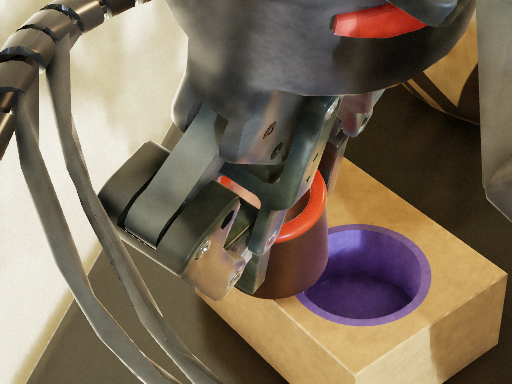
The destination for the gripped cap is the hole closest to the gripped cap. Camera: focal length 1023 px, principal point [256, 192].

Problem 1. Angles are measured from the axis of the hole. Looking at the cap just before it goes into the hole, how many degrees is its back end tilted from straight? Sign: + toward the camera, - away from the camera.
+13°
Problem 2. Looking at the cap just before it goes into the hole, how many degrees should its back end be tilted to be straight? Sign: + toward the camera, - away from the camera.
-13°
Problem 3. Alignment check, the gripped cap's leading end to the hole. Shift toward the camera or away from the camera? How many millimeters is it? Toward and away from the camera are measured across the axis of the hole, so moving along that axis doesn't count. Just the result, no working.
Toward, 6 mm
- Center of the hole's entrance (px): [359, 272]
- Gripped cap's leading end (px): [273, 252]
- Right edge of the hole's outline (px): [422, 271]
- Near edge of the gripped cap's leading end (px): [273, 300]
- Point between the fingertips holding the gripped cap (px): [269, 225]
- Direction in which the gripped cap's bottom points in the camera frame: [0.07, 0.59, 0.80]
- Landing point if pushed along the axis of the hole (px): [273, 262]
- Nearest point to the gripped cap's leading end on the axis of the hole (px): [359, 262]
